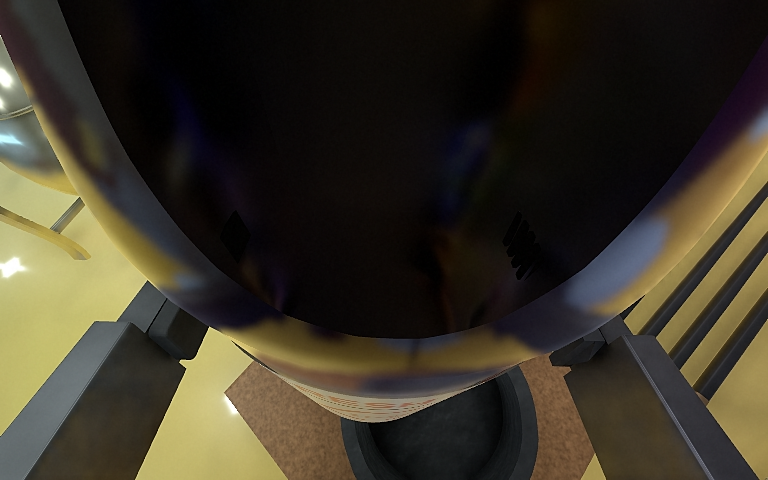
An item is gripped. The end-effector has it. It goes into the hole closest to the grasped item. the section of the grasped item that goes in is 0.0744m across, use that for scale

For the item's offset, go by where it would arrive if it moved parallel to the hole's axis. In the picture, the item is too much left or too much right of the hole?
Too much left
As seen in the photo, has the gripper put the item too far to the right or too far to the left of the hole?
It has put it too far to the left.
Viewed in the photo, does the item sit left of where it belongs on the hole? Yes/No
Yes
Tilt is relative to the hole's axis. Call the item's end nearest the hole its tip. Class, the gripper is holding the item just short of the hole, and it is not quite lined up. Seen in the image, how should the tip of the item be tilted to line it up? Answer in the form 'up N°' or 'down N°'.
up 11°
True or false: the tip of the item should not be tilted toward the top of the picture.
False
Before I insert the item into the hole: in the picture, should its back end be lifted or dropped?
Dropped
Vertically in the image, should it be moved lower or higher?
Lower
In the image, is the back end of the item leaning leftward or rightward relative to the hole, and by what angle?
Rightward, 10°
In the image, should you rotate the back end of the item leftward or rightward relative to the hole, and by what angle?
Leftward, 10°
